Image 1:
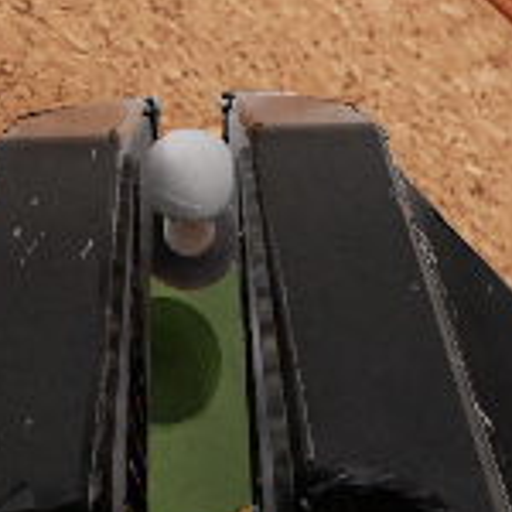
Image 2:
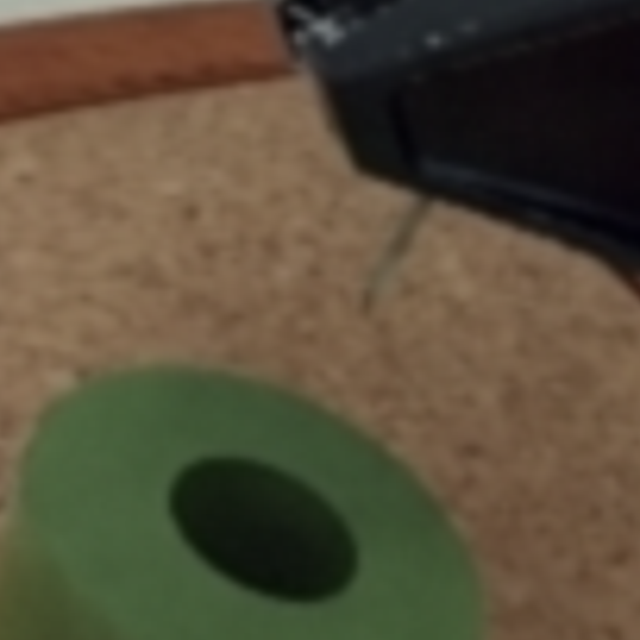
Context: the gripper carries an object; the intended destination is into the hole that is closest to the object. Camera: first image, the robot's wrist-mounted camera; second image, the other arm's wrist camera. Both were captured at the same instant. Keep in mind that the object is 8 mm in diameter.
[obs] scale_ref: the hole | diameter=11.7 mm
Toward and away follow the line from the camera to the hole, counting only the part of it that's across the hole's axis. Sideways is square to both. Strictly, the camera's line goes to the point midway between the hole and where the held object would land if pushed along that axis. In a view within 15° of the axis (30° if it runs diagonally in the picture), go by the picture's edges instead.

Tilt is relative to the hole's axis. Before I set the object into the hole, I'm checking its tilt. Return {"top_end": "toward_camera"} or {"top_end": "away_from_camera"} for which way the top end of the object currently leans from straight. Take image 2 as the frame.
{"top_end": "toward_camera"}

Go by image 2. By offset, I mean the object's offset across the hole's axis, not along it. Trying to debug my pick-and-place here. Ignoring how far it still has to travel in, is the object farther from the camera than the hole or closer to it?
Farther

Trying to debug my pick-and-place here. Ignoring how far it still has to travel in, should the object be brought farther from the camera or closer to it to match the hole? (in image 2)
Closer

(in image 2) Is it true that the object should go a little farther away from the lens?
No
